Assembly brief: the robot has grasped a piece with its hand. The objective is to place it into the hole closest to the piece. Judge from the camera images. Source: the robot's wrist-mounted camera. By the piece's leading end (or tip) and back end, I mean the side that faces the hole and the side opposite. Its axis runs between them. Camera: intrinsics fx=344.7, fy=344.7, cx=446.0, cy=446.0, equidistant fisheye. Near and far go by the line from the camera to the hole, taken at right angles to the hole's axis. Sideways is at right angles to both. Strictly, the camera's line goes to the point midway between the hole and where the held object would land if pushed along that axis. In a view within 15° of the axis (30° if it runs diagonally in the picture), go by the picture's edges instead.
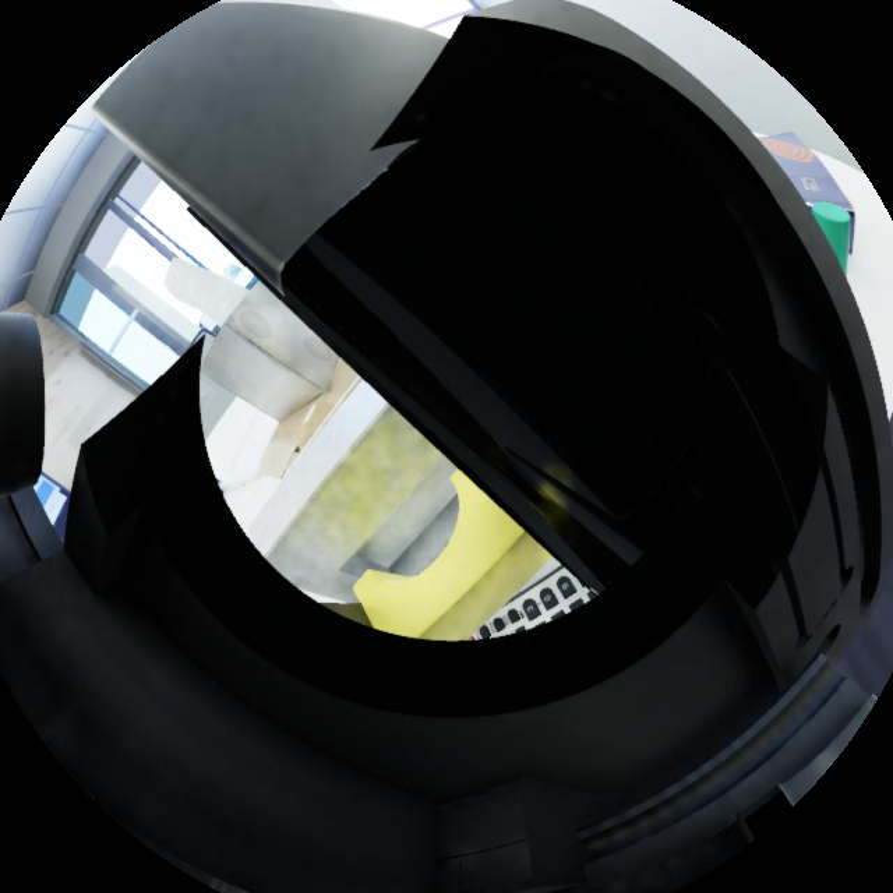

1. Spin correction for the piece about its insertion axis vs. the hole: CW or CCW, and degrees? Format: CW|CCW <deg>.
CW 4
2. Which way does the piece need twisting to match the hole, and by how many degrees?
Clockwise, 4°
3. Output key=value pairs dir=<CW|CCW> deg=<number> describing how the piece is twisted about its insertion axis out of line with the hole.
dir=CCW deg=4
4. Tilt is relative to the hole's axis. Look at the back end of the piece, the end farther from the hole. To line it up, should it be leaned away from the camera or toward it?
Toward it
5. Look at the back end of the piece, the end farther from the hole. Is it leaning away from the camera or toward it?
Away
